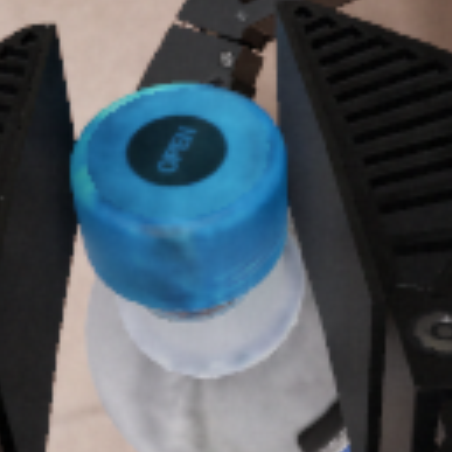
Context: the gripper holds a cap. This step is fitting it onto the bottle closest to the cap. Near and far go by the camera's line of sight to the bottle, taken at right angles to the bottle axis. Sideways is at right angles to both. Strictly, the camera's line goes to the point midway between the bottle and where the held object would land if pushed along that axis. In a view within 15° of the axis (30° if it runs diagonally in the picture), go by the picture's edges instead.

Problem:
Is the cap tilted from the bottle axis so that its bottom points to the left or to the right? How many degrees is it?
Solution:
15 degrees left

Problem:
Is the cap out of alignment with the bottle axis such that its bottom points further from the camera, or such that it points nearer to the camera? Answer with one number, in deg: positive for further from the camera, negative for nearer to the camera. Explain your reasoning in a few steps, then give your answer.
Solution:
Bottom at (184, 229)
10 mm back along its center line: (180, 184)
If it were straight, that would be at (171, 204)
The difference has a component of 15.3 px further from the camera
At about 6.31 px/mm, that's 15.3 / 6.31 = 2.4 mm
Its top leans asin(2.4 / 10) = 14° that way, so its bottom points nearer to the camera
Answer: -14

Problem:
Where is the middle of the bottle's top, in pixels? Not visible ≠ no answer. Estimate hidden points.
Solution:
(191, 252)

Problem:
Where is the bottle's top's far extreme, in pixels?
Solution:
(157, 191)

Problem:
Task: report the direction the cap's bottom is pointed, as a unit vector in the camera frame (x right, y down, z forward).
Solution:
[0.09, 0.65, 0.76]

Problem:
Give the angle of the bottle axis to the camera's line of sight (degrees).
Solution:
22

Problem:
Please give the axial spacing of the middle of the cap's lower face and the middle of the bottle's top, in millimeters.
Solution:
8.4

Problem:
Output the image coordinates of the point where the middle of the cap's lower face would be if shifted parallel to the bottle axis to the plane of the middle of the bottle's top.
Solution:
(194, 247)

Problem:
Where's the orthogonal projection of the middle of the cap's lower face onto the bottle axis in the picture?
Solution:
(181, 234)
